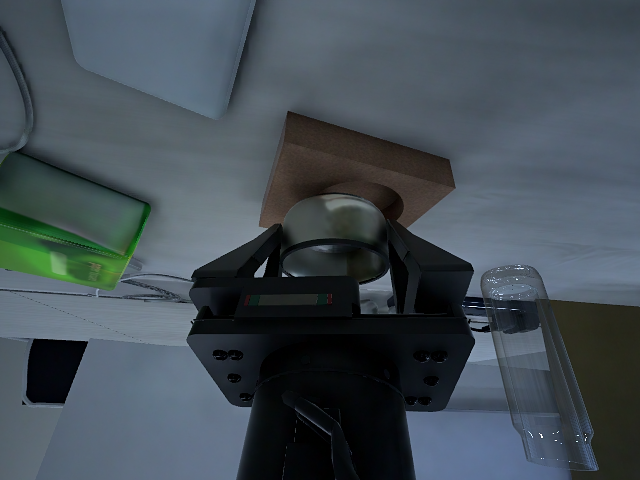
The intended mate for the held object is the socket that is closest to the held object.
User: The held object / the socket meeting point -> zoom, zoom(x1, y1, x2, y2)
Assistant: zoom(230, 70, 470, 310)
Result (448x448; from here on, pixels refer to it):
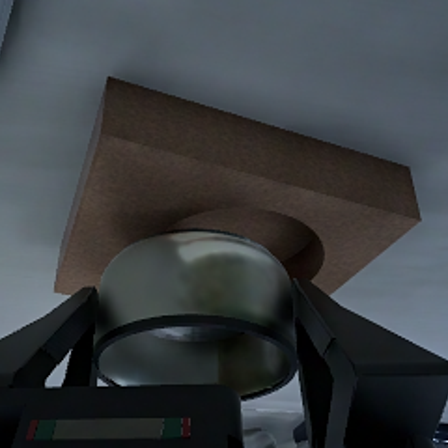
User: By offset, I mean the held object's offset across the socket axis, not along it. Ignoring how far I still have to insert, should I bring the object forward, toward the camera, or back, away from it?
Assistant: I should bring it back.
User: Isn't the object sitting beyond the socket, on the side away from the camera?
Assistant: No
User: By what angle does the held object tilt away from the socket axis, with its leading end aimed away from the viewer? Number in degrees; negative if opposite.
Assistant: 1
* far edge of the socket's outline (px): [232, 305]
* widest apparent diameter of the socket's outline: 177 px
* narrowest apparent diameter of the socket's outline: 97 px
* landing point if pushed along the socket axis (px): [195, 245]
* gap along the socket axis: 15 mm
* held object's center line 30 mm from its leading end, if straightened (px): [194, 350]
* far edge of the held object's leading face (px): [197, 318]
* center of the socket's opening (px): [234, 263]
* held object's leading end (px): [195, 278]
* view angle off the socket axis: 57°
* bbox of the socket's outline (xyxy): [147, 208, 324, 305]
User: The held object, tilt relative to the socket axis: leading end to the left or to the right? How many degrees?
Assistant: 0°
